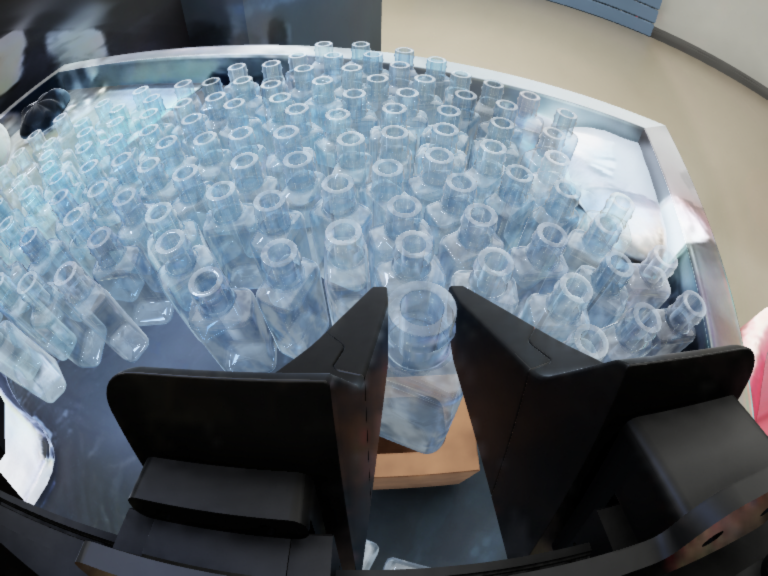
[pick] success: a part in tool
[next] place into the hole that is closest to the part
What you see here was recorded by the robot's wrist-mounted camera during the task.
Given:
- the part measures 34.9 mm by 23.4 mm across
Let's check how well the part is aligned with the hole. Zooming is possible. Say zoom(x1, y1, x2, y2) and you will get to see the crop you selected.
zoom(300, 250, 540, 490)
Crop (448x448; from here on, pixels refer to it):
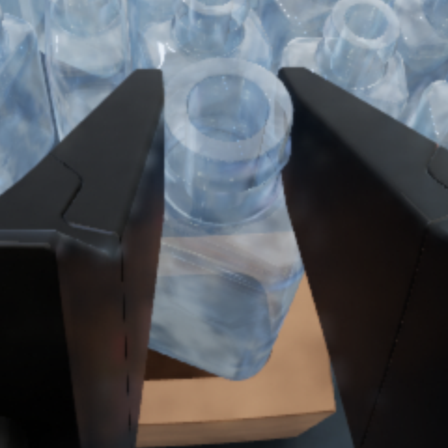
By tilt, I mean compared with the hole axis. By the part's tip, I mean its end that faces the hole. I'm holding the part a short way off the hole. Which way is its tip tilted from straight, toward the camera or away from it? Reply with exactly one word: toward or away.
toward
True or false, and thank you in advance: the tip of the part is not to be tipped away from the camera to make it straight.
False
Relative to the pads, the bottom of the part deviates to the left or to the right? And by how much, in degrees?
0°
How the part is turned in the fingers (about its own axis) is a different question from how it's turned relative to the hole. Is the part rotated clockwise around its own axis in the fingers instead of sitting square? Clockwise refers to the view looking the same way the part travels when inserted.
yes
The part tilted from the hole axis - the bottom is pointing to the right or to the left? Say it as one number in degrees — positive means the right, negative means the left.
+2
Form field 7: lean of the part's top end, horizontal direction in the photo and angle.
Left, 2°
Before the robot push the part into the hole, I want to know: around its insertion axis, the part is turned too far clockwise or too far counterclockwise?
Too far clockwise
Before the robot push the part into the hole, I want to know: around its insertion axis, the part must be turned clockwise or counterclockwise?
Counterclockwise
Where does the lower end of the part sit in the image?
[200, 320]
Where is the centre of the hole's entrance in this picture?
[191, 325]
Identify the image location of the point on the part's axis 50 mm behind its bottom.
[214, 217]
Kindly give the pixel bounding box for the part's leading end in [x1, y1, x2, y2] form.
[121, 261, 278, 381]
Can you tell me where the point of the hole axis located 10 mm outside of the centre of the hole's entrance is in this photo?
[194, 313]
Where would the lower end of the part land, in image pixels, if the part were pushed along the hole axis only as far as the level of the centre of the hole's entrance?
[198, 326]
